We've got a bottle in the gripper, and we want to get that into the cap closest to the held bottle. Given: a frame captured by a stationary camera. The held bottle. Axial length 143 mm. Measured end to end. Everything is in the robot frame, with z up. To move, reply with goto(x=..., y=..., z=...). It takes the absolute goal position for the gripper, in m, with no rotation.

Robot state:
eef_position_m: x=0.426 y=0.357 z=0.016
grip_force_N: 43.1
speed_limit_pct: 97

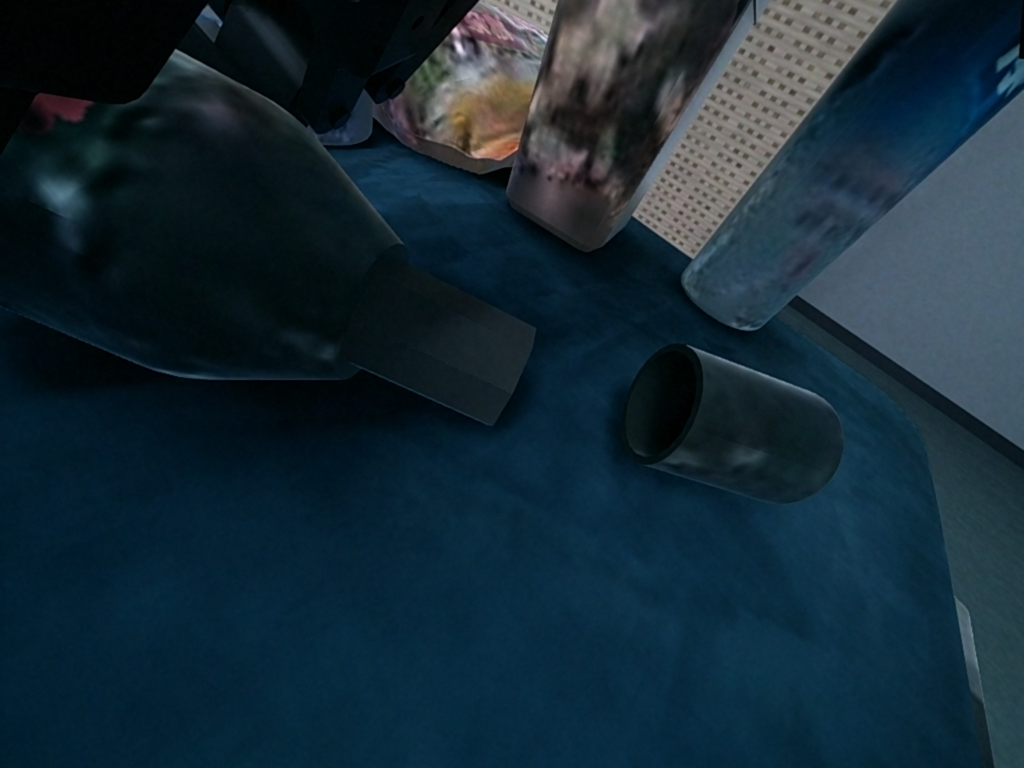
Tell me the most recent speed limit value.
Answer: 97%
